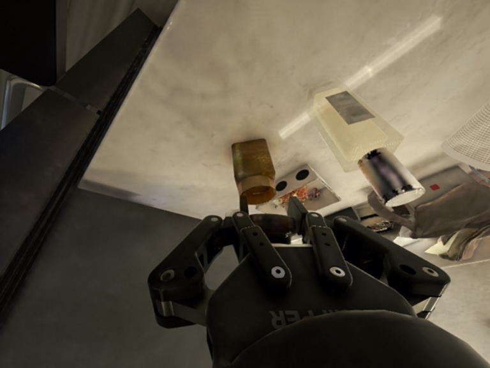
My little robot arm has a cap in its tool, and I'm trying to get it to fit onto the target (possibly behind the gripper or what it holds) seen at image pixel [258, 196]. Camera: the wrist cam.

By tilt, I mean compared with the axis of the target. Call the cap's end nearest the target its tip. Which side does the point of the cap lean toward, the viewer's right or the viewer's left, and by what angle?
The viewer's right, 14.1°
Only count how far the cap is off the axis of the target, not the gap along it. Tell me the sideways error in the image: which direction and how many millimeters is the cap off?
Right, 6.5 mm
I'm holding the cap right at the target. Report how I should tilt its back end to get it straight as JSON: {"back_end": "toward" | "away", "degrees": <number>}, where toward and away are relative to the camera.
{"back_end": "toward", "degrees": 12.0}
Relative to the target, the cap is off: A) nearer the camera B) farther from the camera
A
